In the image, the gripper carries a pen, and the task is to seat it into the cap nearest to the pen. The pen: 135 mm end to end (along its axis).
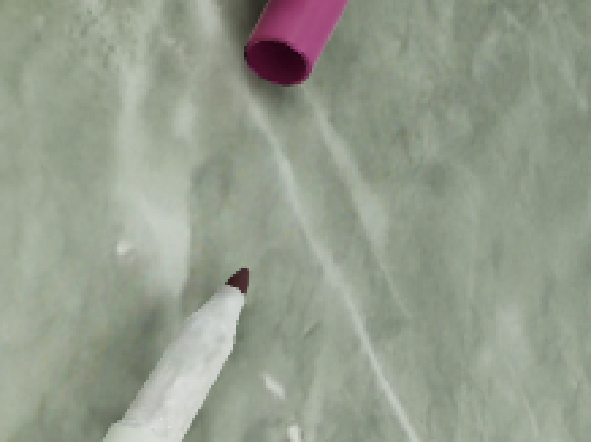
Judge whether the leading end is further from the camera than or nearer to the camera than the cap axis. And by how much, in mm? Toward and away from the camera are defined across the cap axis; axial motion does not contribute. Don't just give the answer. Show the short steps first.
Leading end at (246, 269), cap at (276, 62)
Gap along the axis ≈ 32.8 mm
Pushed straight in, it lands at (333, 95)
Its miss has a component of 8.7 px further from the camera
Scale that way ≈ 4.15 px/mm
Offset = 8.7 / 4.15 = 2.1 mm
Answer: further, 2.1 mm
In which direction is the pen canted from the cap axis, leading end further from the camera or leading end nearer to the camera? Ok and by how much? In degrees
further, 12 deg
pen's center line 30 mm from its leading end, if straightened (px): (160, 441)
